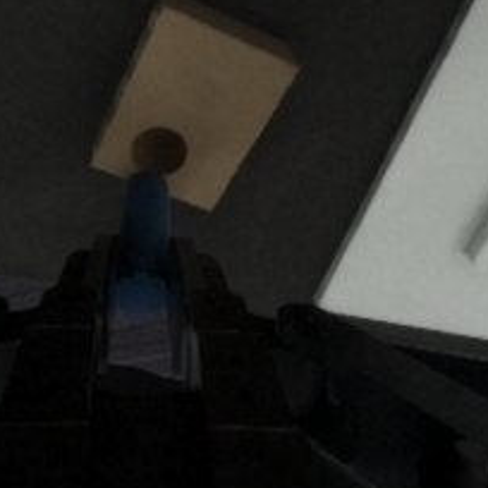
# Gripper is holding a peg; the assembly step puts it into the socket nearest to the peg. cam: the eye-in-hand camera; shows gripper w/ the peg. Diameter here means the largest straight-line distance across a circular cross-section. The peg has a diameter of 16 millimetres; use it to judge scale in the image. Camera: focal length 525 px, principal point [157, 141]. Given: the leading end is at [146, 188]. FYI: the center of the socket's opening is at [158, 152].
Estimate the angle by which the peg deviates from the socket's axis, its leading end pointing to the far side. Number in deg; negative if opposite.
-2

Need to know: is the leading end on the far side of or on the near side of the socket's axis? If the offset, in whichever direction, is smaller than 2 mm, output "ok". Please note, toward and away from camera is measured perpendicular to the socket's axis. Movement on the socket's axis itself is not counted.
far side

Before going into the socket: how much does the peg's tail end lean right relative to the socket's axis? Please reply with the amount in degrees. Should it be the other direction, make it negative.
1

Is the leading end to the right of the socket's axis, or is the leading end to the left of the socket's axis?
left
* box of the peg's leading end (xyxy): [123, 169, 168, 206]
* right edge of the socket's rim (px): [187, 153]
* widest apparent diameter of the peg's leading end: 45 px
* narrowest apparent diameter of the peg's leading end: 36 px
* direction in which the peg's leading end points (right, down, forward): [0.01, -0.52, 0.86]
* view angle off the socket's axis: 31 deg
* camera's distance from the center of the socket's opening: 18.5 cm
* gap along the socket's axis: 4.9 mm
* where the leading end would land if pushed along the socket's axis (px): [146, 180]
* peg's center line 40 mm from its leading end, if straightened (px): [141, 266]
